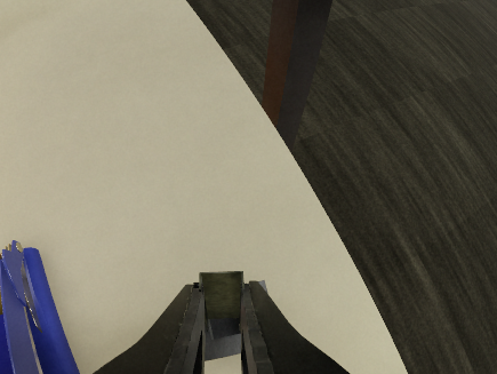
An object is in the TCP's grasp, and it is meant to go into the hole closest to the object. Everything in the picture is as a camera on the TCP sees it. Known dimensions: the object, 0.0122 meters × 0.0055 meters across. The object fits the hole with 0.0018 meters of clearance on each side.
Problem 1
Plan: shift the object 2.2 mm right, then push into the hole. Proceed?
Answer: Not yet. Swing the object's tail end 18 degrees toward the bottom of the picture, pivoting on its bottom. Twist it 11 degrees counterclockwise, as seen from its tail end. Then make that move, and slide it straight in.
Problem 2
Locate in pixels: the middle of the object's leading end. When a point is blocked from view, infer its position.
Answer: [223, 324]
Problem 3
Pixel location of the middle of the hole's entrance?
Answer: [229, 323]
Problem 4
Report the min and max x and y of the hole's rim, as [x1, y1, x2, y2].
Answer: [206, 307, 253, 339]
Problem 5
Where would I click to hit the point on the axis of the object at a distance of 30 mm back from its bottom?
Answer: [221, 286]
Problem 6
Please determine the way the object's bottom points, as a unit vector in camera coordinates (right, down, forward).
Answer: [0.05, 0.64, 0.77]
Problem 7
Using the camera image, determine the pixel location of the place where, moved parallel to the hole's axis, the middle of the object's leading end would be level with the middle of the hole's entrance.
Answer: [223, 324]
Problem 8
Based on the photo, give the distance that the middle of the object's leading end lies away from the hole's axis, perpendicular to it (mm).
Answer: 2.2 mm
